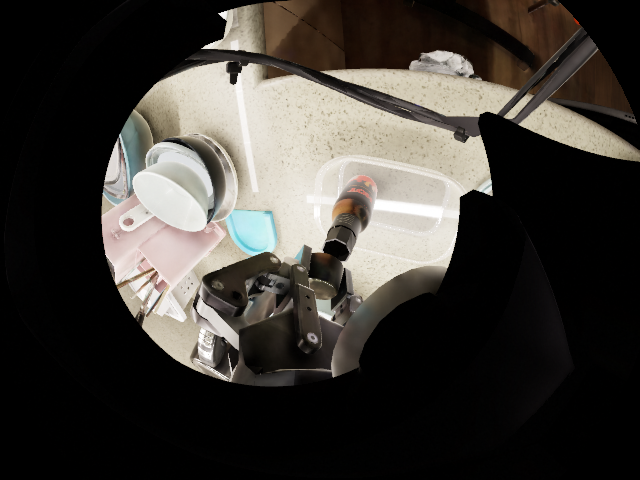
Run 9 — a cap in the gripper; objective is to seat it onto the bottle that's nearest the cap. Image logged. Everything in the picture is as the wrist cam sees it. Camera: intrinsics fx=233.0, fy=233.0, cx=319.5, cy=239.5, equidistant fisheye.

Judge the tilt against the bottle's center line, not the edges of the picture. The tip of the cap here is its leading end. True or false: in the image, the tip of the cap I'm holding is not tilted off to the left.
False
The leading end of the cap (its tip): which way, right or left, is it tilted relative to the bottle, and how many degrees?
Left, 5.6°
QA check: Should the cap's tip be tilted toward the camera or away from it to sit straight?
The tip should be tilted 11.6° away from the camera.
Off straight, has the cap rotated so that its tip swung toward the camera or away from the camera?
Toward the camera
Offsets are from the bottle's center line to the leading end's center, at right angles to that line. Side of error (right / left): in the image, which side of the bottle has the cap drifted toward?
Left
